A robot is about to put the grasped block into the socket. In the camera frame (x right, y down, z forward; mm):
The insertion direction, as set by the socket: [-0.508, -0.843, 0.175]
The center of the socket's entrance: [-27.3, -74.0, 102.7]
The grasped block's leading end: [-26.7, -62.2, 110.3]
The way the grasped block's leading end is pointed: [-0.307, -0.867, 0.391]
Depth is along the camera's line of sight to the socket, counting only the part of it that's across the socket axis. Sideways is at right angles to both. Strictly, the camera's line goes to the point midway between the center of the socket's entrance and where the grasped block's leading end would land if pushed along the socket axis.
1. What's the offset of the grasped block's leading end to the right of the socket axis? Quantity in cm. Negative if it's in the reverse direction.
-0.68
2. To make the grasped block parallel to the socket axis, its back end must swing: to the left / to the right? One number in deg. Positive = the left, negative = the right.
-9
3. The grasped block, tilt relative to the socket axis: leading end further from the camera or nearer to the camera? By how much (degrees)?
15° further
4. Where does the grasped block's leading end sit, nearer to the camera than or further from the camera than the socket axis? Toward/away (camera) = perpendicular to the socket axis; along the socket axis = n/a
Further
